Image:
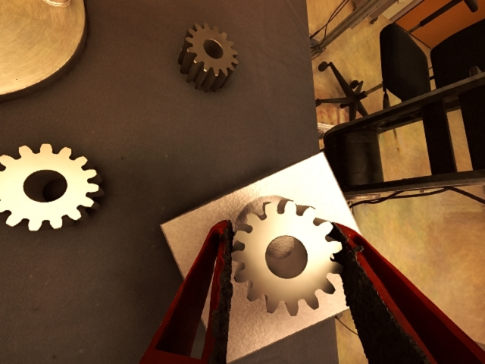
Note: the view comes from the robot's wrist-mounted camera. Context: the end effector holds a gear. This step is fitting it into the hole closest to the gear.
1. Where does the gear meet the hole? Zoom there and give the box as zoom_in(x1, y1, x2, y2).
zoom_in(240, 140, 410, 310)
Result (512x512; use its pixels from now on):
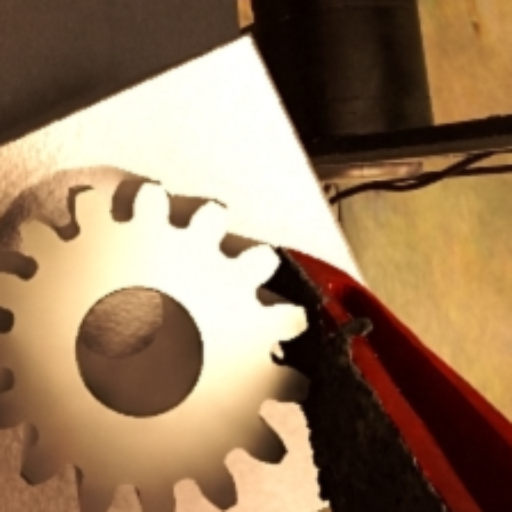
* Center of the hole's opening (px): [95, 280]
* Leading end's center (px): [115, 310]
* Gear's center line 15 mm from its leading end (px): [127, 331]
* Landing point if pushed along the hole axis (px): [97, 280]

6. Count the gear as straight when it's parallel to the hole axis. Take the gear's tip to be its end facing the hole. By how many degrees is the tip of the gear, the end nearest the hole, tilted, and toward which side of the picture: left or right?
3° to the right

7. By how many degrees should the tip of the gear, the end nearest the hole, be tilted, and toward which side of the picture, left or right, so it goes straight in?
3° to the left

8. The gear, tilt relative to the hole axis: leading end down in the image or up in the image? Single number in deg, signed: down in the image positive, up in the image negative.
4

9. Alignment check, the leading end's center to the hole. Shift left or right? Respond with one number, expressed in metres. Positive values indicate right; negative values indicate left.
-0.0003
